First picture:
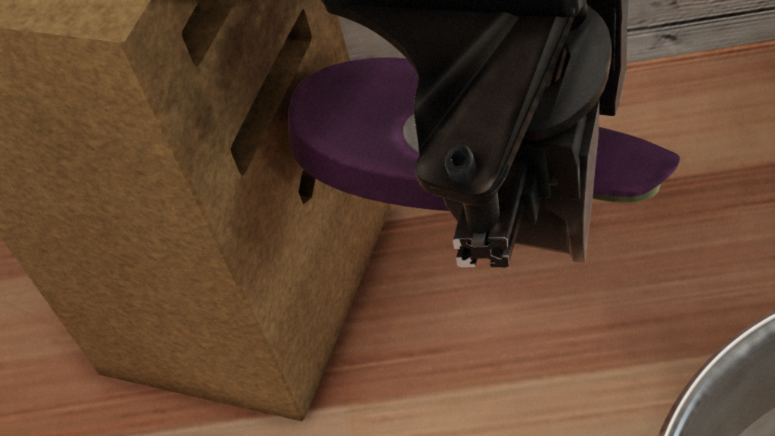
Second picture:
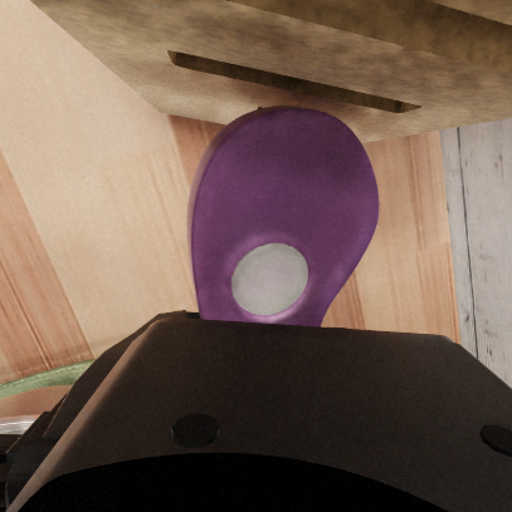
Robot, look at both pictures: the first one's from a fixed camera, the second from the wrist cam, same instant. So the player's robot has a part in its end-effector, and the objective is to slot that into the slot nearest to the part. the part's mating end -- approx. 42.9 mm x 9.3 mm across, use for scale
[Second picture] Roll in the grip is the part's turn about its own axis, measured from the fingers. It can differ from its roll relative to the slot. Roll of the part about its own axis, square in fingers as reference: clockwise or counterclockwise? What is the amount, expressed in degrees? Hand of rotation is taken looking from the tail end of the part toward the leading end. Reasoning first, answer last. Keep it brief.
Across its leading end, its midline runs from [261, 102] to [333, 109]
Square in the fingers, that would run from [259, 101] to [336, 110]
So it's rolled about 17° clockwise
Answer: Clockwise, 17 degrees
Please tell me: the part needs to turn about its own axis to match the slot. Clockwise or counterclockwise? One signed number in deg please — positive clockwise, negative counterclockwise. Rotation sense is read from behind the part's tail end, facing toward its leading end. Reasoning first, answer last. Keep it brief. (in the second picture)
Across its leading end, its midline runs from [261, 102] to [333, 109]
Matched to the slot, that would run from [259, 101] to [335, 110]
So it's rolled about 12° clockwise
Answer: -12
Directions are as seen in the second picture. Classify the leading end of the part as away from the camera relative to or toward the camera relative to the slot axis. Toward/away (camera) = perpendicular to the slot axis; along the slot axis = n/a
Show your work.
The second picture: leading end at [298, 106], slot at [299, 86]
The first picture: leading end at [291, 107], slot at [273, 90]
Let g be the gap along the axis, d the offset away from the second picture's camera, and s the offset to the right in the second picture
s ≈ 0.4 mm
In the second picture it looks 3.5 mm out along the axis: 0.98 g + 0.21 d = 3.5
In the first picture it looks 3.4 mm across the axis (down is positive): 0.52 d - 0.86 s = 3.4
Solving: g = 2.0 mm, d = 7.2 mm
Answer: Away
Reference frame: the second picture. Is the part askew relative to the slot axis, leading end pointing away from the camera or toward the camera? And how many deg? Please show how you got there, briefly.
If it were straight, the part would be seen about 80° from end-on
It's seen about 91° from end-on
Its tail end leans 91 - 80 = 11° away from the camera, so its leading end points toward the camera
Answer: Toward, 11 degrees
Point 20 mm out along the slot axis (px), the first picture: [355, 101]
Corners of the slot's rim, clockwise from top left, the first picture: [303, 6], [313, 38], [242, 179], [229, 148]
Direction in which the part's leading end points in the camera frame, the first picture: [-0.97, -0.19, 0.14]
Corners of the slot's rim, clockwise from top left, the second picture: [165, 48], [424, 106], [399, 113], [173, 65]
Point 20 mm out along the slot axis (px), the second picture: [282, 199]
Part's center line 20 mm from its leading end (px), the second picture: [288, 205]
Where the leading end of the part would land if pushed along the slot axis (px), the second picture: [300, 94]
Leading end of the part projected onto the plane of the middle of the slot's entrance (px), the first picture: [283, 106]
